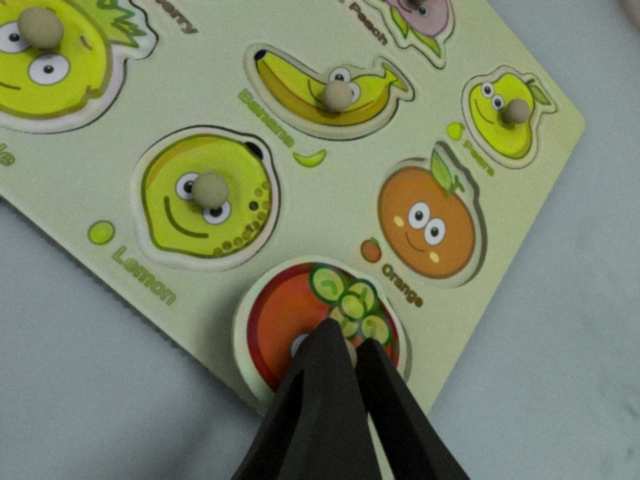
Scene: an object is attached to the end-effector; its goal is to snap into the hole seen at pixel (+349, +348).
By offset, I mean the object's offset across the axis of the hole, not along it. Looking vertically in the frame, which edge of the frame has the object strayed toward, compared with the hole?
The top edge

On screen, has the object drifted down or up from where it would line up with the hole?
Up

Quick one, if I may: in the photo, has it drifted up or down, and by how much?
Up, 2.0 mm

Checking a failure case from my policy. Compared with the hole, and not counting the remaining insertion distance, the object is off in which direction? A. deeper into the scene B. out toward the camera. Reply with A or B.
B

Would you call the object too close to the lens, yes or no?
Yes

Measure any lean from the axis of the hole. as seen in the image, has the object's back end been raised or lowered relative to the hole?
it's been lowered.

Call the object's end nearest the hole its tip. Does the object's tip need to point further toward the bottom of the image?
Yes

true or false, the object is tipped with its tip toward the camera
false

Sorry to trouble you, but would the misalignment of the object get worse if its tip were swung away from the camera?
Yes

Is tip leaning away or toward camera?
away
